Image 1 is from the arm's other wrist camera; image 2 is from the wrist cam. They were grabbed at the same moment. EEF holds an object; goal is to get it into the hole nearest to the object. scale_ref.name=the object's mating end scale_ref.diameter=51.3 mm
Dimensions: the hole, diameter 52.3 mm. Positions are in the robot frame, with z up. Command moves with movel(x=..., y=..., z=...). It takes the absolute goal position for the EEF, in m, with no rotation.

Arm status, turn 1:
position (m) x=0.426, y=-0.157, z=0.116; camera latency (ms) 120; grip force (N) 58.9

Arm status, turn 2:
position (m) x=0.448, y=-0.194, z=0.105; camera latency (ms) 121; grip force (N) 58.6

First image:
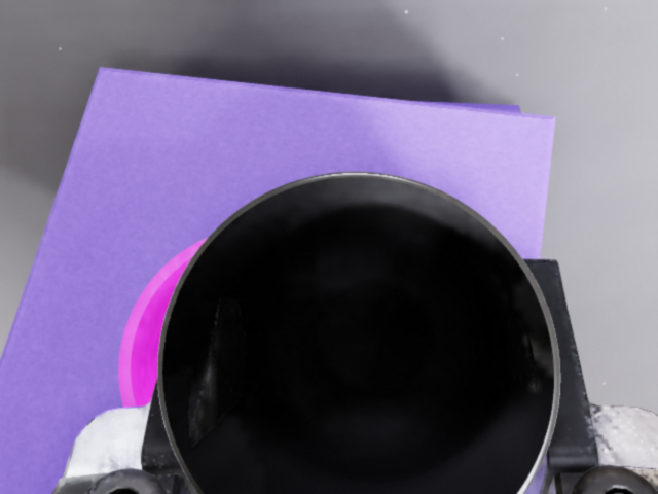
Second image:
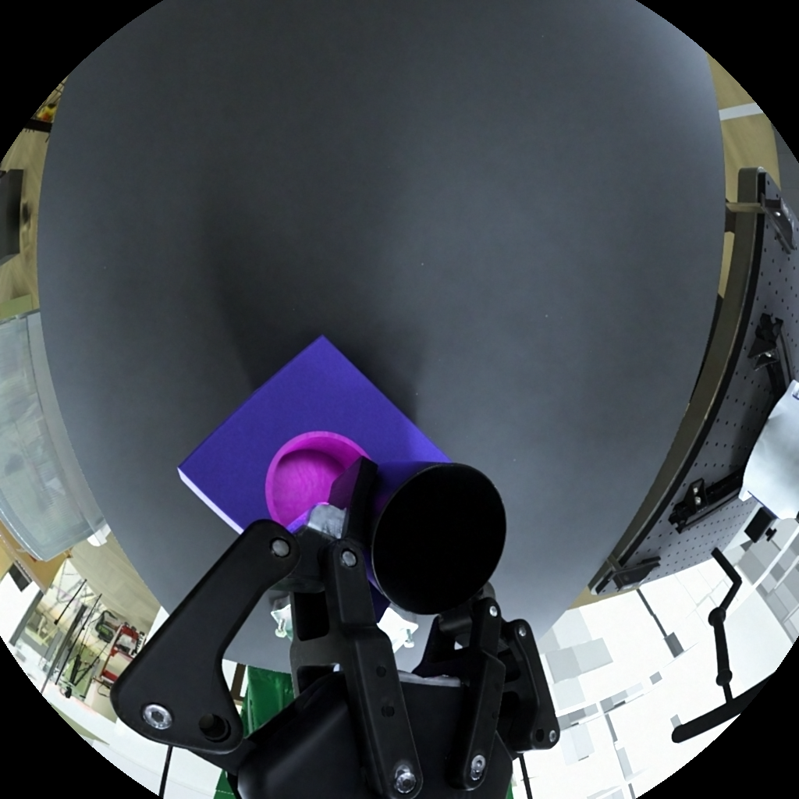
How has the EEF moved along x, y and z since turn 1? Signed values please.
x=0.022, y=-0.037, z=-0.011
